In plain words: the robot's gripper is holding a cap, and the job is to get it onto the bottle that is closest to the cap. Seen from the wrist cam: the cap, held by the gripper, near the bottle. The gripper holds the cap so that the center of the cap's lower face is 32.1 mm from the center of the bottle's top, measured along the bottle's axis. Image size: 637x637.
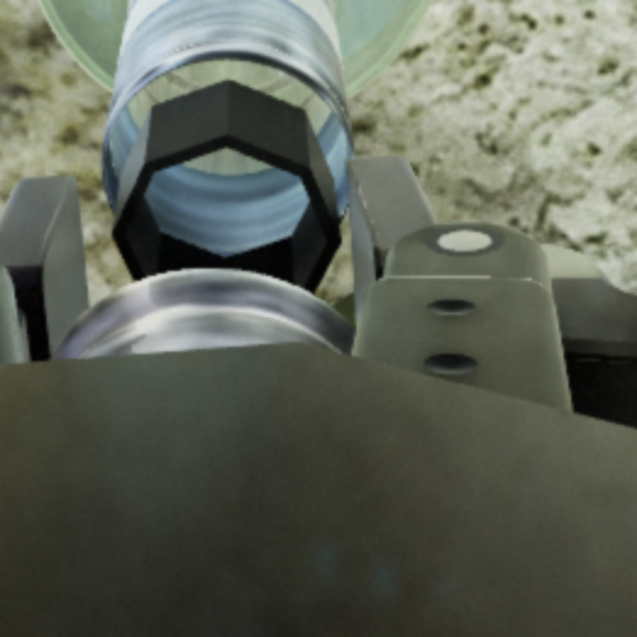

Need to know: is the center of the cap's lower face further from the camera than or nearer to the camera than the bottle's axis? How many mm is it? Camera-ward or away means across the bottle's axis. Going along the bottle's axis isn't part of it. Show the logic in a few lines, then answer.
Leading end at (212, 398), bottle at (225, 237)
Gap along the axis ≈ 32.1 mm
Pushed straight on, it lands at (217, 223)
Its miss has a component of 14.1 px nearer to the camera
Scale that way ≈ 8.3 px/mm
Offset = 14.1 / 8.3 = 1.7 mm
Answer: Nearer, 1.7 mm
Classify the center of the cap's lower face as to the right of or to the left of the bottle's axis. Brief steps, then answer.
Leading end at (212, 398), bottle at (225, 237)
Gap along the axis ≈ 32.1 mm
Pushed straight on, it lands at (217, 223)
Its miss has a component of 8.7 px to the left
Scale that way ≈ 9.45 px/mm
Offset = 8.7 / 9.45 = 0.9 mm
Answer: Left
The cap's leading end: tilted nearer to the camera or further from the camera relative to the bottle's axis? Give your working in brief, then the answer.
Leading end at (212, 398)
10 mm back along its center line: (213, 482)
If it were straight, that would be at (210, 468)
The difference has a component of 13.9 px further from the camera
At about 10.13 px/mm, that's 13.9 / 10.13 = 1.4 mm
Its back end leans asin(1.4 / 10) = 8° that way, so its leading end points nearer to the camera
Answer: Nearer
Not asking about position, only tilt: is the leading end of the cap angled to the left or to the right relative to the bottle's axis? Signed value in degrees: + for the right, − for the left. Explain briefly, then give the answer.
Leading end at (212, 398)
10 mm back along its center line: (213, 482)
If it were straight, that would be at (210, 468)
The difference has a component of 3.9 px to the right
At about 12.32 px/mm, that's 3.9 / 12.32 = 0.3 mm
Its back end leans asin(0.3 / 10) = 2° that way, so its leading end points to the left
Answer: -2
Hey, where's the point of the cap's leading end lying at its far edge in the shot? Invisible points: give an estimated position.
(208, 519)
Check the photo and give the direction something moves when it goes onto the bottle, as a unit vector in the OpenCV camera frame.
[0.13, -0.36, 0.92]
